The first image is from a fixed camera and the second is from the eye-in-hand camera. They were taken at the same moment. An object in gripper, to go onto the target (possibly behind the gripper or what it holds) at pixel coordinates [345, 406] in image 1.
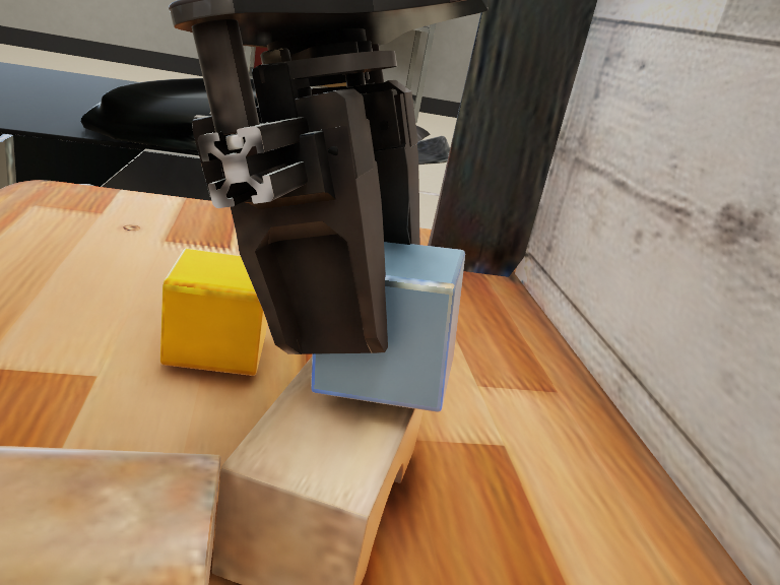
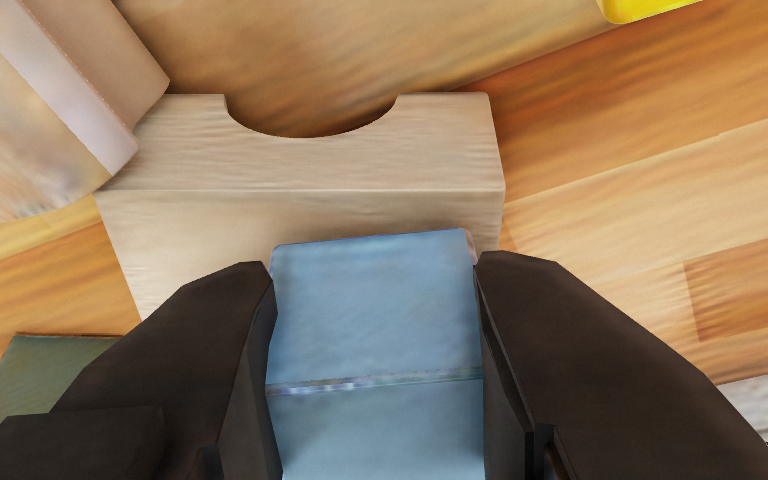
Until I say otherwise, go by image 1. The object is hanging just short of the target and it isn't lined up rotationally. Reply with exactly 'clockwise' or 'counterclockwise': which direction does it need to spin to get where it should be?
clockwise
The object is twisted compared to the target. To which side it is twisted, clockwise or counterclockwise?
Counterclockwise
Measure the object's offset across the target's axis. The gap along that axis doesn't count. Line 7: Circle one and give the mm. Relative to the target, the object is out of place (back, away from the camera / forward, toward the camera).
Back, away from the camera, 10.4 mm
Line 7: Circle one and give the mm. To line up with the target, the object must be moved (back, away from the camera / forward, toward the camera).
Forward, toward the camera, 10.4 mm
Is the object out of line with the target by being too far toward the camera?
No
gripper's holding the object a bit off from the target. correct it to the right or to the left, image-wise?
to the left
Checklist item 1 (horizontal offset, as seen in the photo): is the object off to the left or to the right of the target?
Right
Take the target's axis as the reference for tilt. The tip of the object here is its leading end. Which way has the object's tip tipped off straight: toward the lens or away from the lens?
Toward the lens, by 4.2°.
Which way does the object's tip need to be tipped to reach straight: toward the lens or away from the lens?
Away from the lens, by 4.2°.
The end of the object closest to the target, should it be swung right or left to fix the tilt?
It should be swung left.
